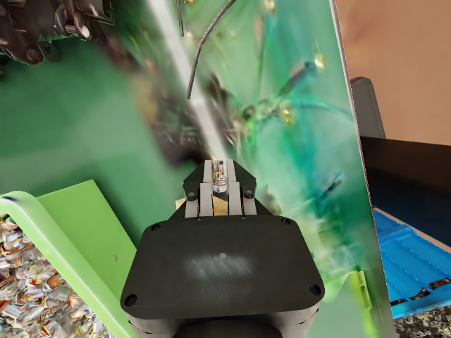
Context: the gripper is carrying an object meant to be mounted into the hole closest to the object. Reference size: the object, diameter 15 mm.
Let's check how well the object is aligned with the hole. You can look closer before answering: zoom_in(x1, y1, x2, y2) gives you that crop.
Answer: zoom_in(170, 140, 270, 240)
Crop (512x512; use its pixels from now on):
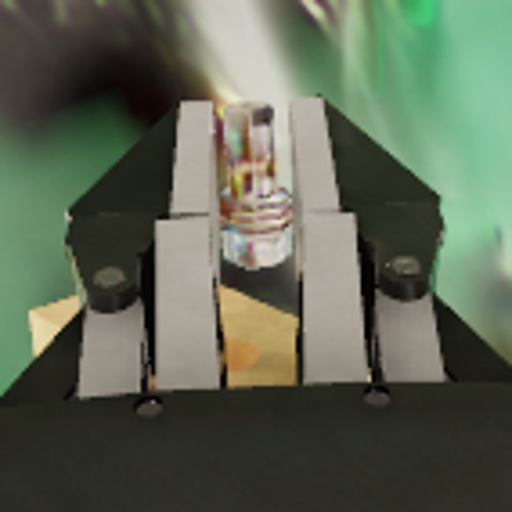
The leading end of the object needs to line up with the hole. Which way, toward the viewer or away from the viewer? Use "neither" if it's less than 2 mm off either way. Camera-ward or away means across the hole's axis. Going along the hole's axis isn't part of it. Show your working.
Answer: Leading end at (257, 257), hole at (221, 355)
Gap along the axis ≈ 24.7 mm
Pushed straight in, it lands at (265, 371)
Its miss has a component of 19.0 px toward the viewer
Scale that way ≈ 2.16 px/mm
Offset = 19.0 / 2.16 = 8.8 mm
Answer: away
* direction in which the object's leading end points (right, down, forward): [0.05, 0.97, 0.24]
